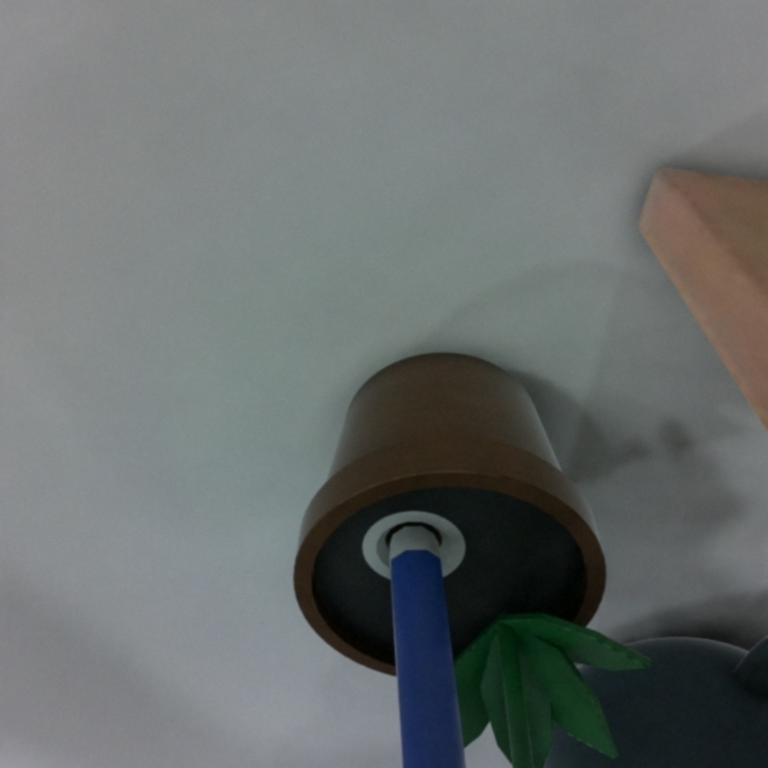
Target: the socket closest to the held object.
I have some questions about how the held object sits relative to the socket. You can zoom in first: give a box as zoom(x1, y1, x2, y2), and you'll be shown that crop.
zoom(270, 430, 530, 690)
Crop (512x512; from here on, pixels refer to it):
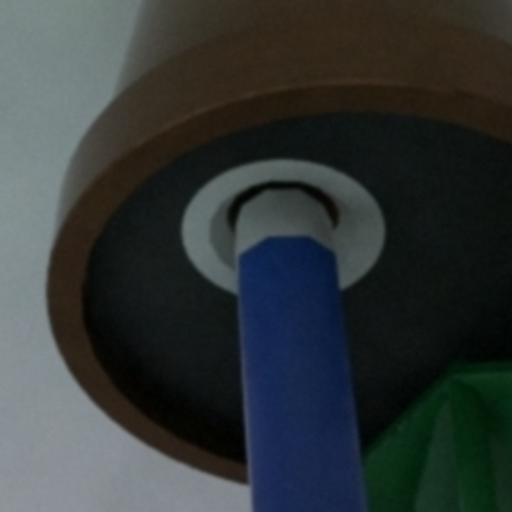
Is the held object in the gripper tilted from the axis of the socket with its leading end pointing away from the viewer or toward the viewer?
Toward
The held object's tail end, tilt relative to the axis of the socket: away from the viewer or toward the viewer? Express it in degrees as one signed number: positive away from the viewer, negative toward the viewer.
4
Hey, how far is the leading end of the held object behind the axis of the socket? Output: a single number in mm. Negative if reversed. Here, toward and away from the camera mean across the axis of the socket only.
-4.4
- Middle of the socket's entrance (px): (283, 233)
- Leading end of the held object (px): (281, 214)
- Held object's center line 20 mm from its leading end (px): (295, 375)
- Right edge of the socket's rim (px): (352, 233)
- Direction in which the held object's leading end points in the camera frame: [-0.04, -0.62, 0.78]
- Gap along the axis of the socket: 1.4 mm
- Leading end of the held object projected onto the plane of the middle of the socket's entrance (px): (281, 205)
